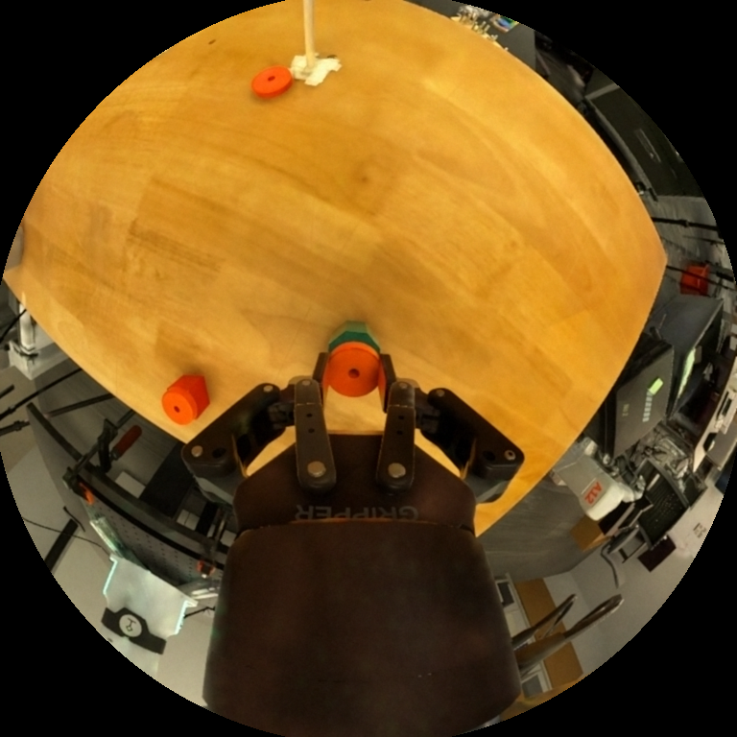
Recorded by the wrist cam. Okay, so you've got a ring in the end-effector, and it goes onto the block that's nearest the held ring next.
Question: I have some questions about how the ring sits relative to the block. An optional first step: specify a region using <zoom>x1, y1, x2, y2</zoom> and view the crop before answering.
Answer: <zoom>300, 300, 410, 410</zoom>
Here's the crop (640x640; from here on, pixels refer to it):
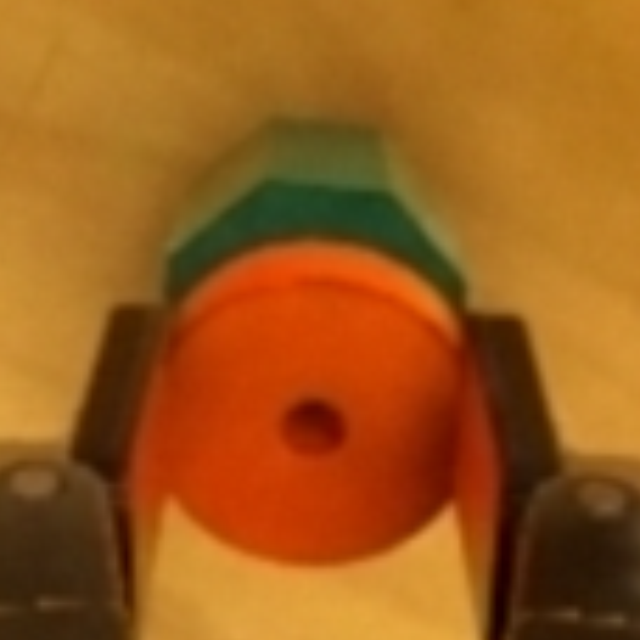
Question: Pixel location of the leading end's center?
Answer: [314, 389]
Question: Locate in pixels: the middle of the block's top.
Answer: [313, 331]
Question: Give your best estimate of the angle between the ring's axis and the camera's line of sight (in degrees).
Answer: 28°
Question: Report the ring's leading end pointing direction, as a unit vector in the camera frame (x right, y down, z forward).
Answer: [-0.04, -0.47, 0.88]
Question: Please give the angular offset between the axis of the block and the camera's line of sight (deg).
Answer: 20°
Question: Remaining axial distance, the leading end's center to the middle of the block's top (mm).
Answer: 13 mm
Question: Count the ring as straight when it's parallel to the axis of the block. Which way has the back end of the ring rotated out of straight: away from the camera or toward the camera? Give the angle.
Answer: Away from the camera, 5°
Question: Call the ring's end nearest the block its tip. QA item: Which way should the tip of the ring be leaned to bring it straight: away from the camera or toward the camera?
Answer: The tip should be leaned 5° away from the camera.
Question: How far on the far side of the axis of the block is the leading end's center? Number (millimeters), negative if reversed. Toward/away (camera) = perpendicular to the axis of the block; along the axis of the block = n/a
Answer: 3
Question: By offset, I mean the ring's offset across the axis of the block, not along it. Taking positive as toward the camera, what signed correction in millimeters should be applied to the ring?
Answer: +3 mm
